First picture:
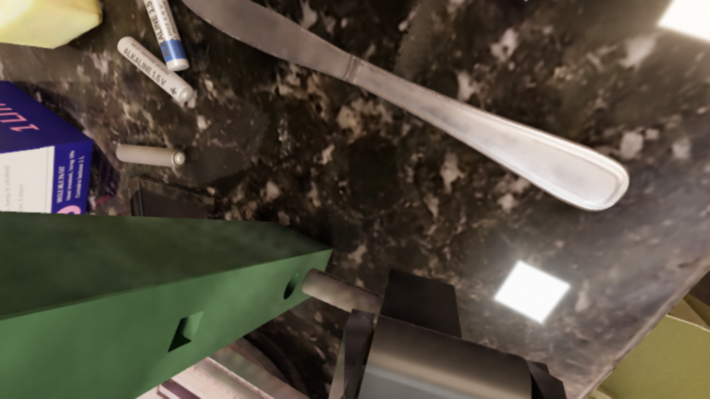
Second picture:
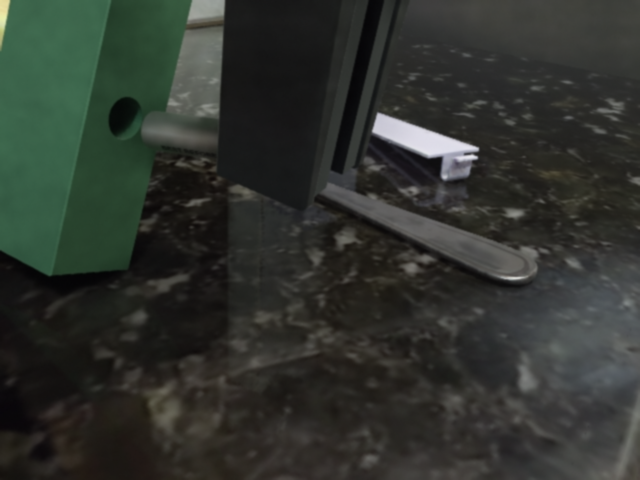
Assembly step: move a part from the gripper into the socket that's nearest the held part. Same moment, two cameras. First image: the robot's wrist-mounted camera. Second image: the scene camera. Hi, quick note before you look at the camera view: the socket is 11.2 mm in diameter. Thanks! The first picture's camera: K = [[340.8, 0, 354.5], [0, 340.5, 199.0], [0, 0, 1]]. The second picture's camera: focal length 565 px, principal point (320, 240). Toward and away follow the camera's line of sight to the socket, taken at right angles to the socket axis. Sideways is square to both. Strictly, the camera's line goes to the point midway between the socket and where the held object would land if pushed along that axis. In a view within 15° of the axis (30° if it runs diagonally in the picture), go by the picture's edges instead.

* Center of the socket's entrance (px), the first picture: (291, 286)
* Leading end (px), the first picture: (307, 279)
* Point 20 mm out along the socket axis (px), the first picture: (335, 307)
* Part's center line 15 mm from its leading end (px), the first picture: (340, 293)
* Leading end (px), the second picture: (152, 130)
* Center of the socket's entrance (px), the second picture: (125, 118)
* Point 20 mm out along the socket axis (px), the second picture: (182, 136)
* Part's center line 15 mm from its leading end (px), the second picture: (199, 136)
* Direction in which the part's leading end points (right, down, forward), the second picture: [-0.91, -0.19, 0.36]
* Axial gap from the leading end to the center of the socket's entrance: 5.0 mm
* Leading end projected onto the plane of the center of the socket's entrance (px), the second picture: (138, 125)
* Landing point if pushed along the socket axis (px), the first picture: (297, 274)
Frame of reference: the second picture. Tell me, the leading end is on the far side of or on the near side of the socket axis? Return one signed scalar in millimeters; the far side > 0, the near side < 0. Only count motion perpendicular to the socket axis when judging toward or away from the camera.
5.0
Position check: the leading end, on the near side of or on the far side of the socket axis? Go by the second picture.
Far side
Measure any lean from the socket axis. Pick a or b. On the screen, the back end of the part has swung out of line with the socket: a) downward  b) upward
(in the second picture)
b
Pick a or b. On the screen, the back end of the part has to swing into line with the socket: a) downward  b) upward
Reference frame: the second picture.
a
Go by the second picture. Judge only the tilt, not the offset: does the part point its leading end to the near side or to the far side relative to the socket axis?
Near side
